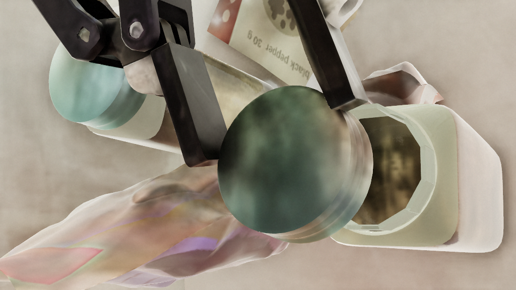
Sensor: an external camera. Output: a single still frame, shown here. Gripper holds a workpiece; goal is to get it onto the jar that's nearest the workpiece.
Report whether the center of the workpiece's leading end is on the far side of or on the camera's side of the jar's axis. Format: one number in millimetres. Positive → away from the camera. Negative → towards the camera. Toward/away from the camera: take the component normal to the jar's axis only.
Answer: 14.6
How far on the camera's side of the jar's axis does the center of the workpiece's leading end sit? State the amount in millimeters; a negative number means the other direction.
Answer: -14.6
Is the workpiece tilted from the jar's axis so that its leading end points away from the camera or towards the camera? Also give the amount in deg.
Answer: Towards, 5 degrees
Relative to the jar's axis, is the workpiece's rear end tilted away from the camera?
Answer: Yes
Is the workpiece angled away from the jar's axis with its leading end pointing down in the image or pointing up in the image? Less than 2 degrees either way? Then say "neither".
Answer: Down
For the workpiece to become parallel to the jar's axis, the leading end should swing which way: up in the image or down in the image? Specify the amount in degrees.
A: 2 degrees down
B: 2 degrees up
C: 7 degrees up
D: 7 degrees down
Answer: C
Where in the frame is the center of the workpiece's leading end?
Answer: (304, 170)
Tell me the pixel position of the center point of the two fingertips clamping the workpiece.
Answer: (280, 139)
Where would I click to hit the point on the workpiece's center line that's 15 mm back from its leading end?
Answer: (280, 156)
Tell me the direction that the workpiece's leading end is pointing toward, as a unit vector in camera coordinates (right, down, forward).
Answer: [0.52, 0.30, 0.80]
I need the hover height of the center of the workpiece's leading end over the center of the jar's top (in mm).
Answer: 6.7 mm
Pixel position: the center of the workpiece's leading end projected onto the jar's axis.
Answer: (354, 163)
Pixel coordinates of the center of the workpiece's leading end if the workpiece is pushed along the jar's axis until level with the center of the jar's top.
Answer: (313, 172)
